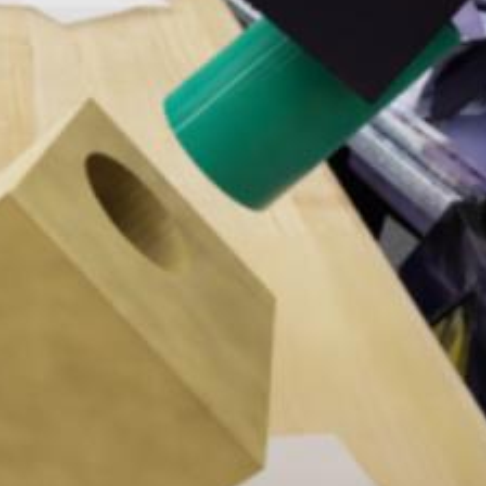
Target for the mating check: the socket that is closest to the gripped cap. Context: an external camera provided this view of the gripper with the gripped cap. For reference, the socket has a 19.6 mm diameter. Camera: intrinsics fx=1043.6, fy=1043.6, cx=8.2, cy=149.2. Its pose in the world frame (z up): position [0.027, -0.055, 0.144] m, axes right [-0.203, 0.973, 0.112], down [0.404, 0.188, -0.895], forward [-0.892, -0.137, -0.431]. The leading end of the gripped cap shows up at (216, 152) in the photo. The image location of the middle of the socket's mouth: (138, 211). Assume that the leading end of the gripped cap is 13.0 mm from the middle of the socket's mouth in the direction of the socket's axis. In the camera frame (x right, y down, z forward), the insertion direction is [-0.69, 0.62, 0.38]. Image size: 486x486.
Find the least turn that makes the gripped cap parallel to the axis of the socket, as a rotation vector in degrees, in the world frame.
[-2, -3, 2]

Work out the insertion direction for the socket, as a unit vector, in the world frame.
[0.05, -0.60, -0.80]

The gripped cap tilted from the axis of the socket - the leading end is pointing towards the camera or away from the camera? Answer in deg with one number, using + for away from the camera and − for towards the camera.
4

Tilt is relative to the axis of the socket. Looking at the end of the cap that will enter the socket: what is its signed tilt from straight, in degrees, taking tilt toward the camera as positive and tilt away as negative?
-4°

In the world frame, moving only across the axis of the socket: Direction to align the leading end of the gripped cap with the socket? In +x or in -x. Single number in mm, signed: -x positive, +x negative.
0.2

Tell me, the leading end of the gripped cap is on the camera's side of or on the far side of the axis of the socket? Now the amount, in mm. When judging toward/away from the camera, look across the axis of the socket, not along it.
0.1 mm to the camera's side

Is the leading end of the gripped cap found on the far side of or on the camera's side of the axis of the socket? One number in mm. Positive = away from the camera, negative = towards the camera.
-0.1

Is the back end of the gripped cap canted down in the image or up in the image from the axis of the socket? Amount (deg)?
1 degree up
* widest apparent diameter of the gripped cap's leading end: 151 px
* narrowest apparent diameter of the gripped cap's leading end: 46 px
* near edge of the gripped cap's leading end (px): (197, 167)
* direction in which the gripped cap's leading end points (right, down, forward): [-0.65, 0.62, 0.44]
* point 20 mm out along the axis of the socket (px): (257, 114)
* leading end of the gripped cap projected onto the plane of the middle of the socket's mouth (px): (140, 214)
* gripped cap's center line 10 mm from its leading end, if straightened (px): (279, 101)
